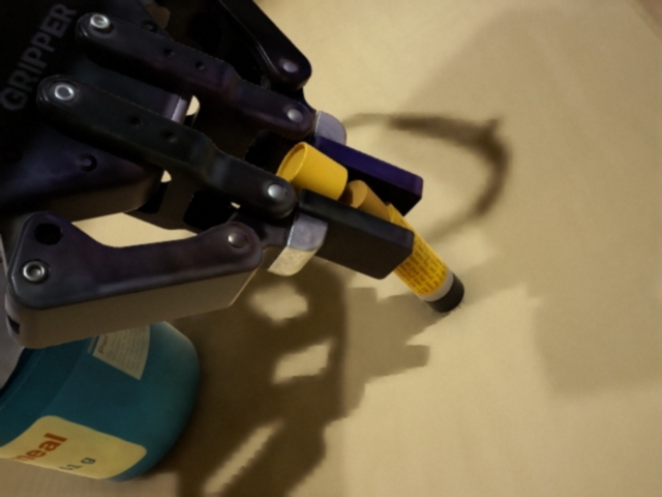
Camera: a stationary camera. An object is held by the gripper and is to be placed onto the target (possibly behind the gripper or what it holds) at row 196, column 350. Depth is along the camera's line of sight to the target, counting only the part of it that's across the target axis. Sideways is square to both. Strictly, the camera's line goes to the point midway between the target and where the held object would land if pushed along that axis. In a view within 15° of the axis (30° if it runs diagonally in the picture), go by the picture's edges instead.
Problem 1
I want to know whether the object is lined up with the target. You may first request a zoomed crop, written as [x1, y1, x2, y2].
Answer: [280, 120, 400, 240]
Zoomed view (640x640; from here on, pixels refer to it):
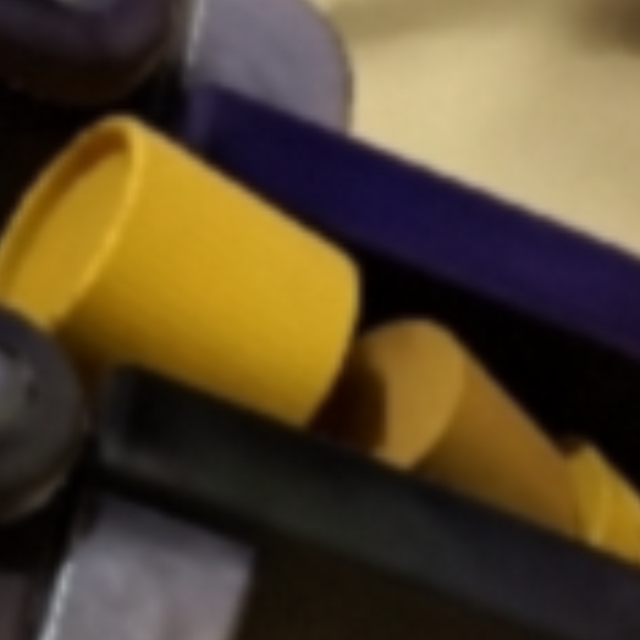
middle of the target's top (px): (374, 406)
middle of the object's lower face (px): (275, 375)
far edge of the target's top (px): (328, 359)
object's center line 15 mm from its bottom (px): (57, 240)
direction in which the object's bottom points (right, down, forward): [0.78, 0.44, 0.44]
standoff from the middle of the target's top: 5 mm
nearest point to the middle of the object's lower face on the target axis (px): (327, 357)
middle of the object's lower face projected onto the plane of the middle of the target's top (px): (322, 423)
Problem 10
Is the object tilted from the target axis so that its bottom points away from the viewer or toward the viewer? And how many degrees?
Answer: toward, 14°
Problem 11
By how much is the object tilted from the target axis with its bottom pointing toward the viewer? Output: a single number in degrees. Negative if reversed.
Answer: 14
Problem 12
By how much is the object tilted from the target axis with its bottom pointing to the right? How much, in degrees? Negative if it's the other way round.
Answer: 13
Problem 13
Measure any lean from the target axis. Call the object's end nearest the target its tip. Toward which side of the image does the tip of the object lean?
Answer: Right
